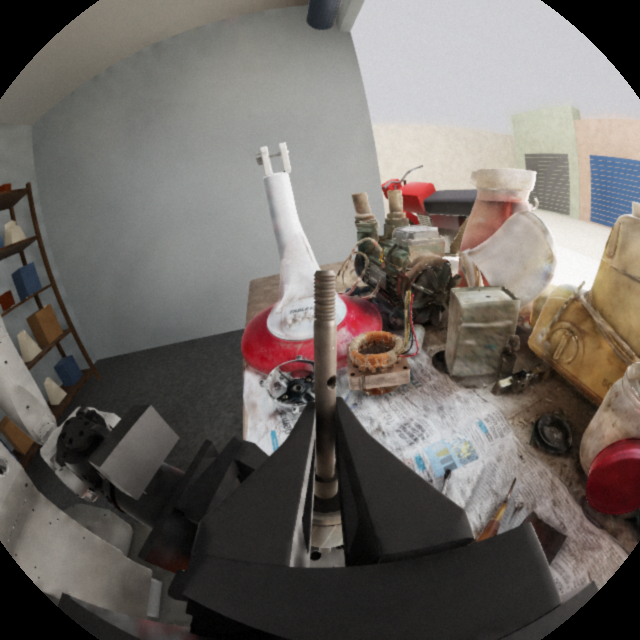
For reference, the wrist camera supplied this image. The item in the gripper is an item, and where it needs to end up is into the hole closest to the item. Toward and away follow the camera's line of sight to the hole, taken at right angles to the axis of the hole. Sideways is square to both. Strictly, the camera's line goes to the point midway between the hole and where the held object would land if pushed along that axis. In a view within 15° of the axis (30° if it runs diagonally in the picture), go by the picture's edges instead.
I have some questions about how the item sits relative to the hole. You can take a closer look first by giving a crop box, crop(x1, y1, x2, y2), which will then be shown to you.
crop(280, 510, 380, 610)
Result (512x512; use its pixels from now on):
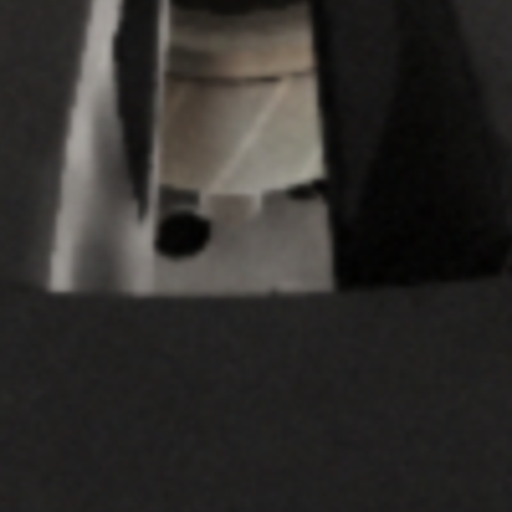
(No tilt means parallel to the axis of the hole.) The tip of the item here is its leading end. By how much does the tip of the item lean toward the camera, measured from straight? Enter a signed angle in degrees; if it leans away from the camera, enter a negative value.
7°
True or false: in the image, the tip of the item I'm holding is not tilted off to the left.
False
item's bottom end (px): (230, 200)
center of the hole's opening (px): (179, 231)
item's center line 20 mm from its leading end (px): (231, 127)
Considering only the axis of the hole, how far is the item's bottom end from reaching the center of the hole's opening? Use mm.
Can't tell exactly at this size: about 1 to 22 mm. A closer look would settle it.
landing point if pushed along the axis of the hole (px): (236, 207)
